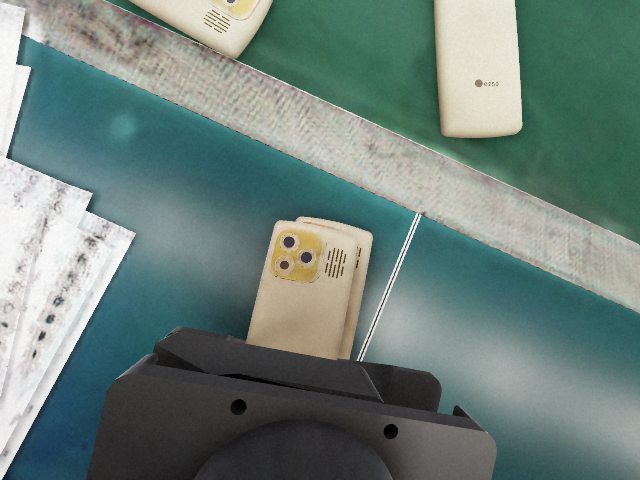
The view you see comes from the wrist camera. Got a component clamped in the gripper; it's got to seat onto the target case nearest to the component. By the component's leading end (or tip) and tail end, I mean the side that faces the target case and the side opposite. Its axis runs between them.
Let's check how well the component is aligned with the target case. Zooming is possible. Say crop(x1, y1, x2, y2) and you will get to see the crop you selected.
crop(100, 100, 480, 480)
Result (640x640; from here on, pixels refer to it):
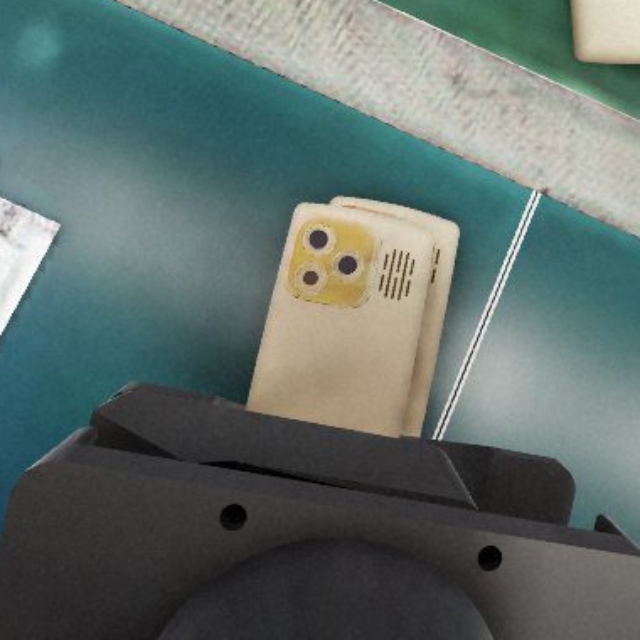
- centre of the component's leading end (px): (328, 398)
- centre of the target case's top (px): (358, 382)
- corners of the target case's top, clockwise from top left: (330, 199), (453, 224), (386, 567), (260, 544)
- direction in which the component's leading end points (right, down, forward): [-0.11, 0.02, 0.99]
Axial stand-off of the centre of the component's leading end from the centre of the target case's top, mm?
Can't tell exactly when looking along the axis: roughly 0 to 19 mm. A side view would settle it.
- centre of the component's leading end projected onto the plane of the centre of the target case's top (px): (329, 395)
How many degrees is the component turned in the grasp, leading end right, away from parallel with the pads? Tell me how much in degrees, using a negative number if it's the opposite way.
0
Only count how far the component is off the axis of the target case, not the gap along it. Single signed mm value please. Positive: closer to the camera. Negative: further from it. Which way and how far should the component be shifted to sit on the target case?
5.3
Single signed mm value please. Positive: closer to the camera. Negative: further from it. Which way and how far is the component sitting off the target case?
-5.3
